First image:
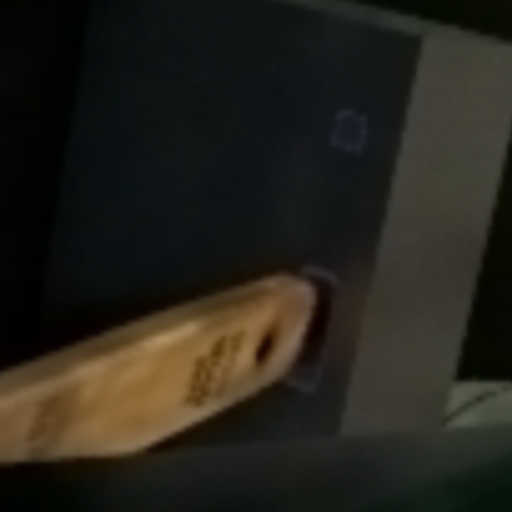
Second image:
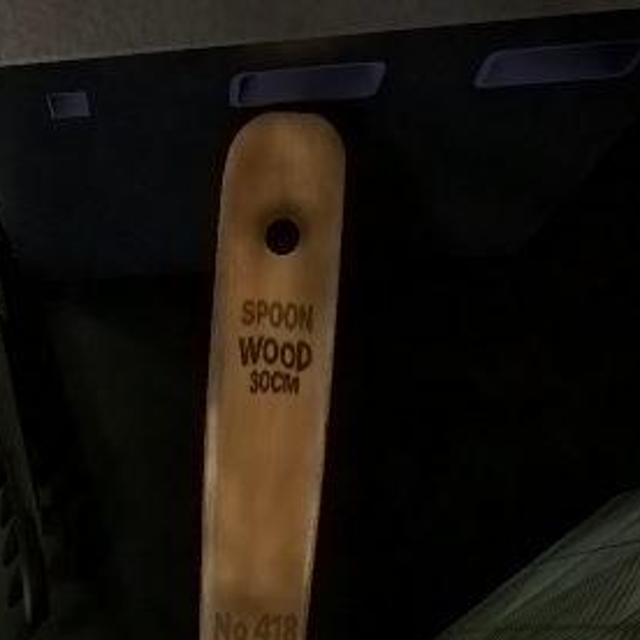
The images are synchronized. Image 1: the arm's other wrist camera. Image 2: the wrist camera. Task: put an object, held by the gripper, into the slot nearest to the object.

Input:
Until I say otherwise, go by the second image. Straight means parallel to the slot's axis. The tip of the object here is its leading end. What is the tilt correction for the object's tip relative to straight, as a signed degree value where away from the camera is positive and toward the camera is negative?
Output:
-12°
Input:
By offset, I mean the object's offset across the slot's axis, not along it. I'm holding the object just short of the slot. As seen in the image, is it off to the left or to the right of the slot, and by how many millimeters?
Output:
To the left, 2.8 mm
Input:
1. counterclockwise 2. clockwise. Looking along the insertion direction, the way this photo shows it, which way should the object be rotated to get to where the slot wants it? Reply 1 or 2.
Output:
1
